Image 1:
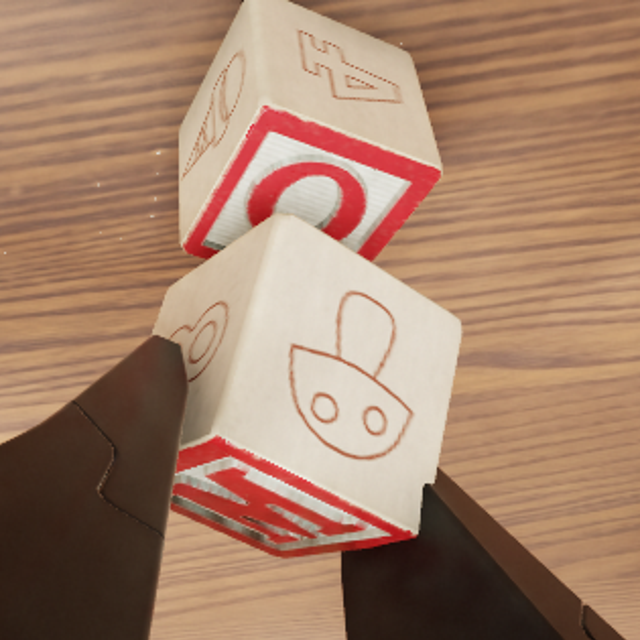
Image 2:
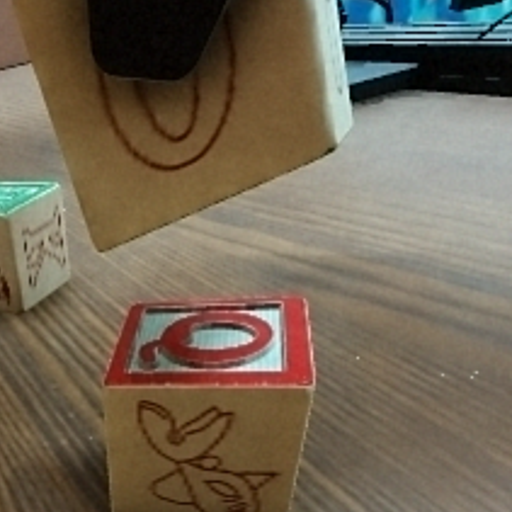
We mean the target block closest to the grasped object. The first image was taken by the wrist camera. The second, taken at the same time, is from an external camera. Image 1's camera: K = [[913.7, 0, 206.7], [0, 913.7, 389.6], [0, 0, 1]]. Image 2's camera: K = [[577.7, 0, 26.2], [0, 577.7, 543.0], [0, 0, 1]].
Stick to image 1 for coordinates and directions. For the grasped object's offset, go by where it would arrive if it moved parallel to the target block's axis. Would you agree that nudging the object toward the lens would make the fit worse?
Yes
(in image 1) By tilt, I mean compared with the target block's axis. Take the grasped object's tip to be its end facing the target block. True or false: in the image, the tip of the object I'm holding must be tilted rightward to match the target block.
False
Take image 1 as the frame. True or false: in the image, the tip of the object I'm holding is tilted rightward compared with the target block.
True
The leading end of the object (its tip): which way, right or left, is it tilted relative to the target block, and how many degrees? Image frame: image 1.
Right, 19°
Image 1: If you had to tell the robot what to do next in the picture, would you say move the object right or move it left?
I'd say move it right.
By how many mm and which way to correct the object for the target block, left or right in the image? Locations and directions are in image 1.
1 mm right
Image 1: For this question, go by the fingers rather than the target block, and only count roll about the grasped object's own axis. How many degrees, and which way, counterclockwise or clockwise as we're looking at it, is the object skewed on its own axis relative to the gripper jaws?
10 degrees clockwise
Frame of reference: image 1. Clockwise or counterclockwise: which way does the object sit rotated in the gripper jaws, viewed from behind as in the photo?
Clockwise
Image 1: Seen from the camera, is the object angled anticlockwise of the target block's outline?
No
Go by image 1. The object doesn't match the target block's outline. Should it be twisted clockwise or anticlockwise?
anticlockwise
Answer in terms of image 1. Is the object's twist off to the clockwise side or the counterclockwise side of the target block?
clockwise
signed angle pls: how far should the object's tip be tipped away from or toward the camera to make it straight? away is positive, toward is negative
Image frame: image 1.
+10°
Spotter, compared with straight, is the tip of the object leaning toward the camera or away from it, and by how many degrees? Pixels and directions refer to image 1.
Toward the camera, 10°
